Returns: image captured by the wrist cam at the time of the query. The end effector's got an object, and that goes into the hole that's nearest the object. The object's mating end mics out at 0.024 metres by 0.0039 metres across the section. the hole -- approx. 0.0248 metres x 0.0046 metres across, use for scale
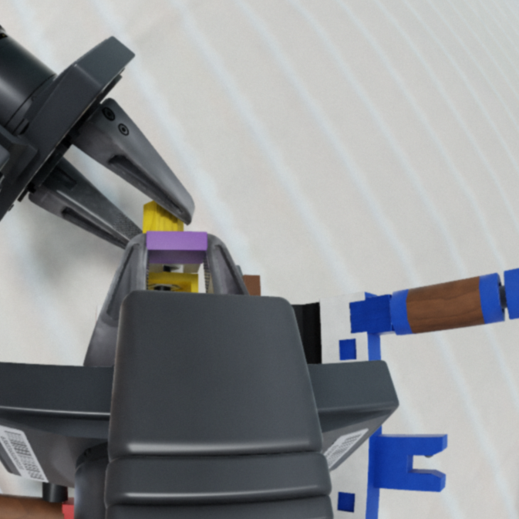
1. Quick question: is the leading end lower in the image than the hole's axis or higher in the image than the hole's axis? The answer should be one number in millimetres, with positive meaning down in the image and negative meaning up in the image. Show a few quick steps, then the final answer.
Leading end at [172, 270], hole at [167, 287]
Gap along the axis ≈ 7.4 mm
Pushed straight in, it lands at [169, 274]
Its miss has a component of 13.0 px up in the image
Scale that way ≈ 1.96 px/mm
Offset = 13.0 / 1.96 = 6.6 mm
=> -6.6

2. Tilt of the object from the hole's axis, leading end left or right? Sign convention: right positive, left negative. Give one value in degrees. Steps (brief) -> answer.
Leading end at [172, 270]
30 mm back along its center line: [175, 250]
If it were straight, that would be at [186, 254]
The difference has a component of 11.2 px left
At about 2.34 px/mm, that's 11.2 / 2.34 = 4.8 mm
Its upper end leans asin(4.8 / 30) = 9° that way, so its leading end points right
=> 9

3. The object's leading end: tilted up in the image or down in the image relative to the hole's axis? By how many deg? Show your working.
Leading end at [172, 270]
30 mm back along its center line: [175, 250]
If it were straight, that would be at [186, 254]
The difference has a component of 3.2 px up in the image
At about 2.3 px/mm, that's 3.2 / 2.3 = 1.4 mm
Its upper end leans asin(1.4 / 30) = 3° that way, so its leading end points down in the image
=> 3° down
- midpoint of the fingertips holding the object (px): [175, 244]
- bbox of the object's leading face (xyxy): [149, 267, 195, 273]
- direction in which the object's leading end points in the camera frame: [-0.06, 0.29, 0.95]
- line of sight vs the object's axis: 16°
